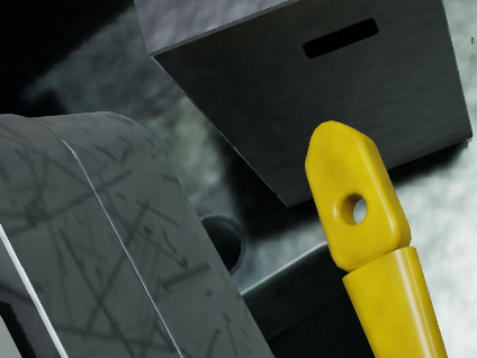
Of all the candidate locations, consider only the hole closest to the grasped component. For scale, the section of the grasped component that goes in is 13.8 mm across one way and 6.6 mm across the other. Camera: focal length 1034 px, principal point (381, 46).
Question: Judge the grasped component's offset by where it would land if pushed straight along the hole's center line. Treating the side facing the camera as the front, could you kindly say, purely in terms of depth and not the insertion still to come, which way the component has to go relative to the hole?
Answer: Toward the front
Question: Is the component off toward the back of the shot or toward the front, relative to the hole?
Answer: Toward the back
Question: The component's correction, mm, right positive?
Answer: 7.3 mm
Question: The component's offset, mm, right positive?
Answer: -7.3 mm
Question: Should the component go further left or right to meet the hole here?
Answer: right
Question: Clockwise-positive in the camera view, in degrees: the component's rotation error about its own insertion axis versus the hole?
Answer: -19°
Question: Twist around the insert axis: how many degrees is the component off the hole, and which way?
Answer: 19°, counterclockwise
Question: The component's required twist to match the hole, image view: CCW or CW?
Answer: CW
